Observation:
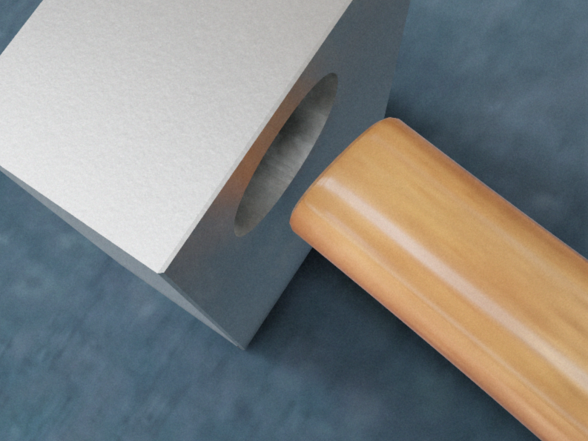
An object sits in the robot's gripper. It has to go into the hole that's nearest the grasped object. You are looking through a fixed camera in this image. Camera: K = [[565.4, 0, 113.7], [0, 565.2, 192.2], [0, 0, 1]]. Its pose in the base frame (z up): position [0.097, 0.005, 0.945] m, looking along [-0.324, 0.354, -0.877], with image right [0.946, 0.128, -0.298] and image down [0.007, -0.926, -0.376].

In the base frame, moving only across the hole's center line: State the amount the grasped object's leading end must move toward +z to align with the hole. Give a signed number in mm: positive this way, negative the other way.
9
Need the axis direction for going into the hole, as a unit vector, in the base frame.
[-0.86, 0.51, 0.00]
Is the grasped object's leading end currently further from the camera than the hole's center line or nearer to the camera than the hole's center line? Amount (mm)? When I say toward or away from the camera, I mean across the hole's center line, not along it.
further, 11 mm
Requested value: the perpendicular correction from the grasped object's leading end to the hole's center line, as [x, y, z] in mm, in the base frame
[-3.0, -5.0, 9.4]
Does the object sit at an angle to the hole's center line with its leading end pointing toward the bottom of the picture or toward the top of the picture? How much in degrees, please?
up, 11.5°
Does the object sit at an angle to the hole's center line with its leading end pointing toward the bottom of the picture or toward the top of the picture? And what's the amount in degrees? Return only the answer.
up, 11.5°
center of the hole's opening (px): (287, 157)
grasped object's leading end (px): (336, 169)
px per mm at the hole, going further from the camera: 1.4
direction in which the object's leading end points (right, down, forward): [-0.65, -0.64, 0.41]
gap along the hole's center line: 7 mm
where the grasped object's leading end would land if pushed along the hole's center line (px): (305, 154)
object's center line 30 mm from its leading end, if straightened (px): (504, 252)
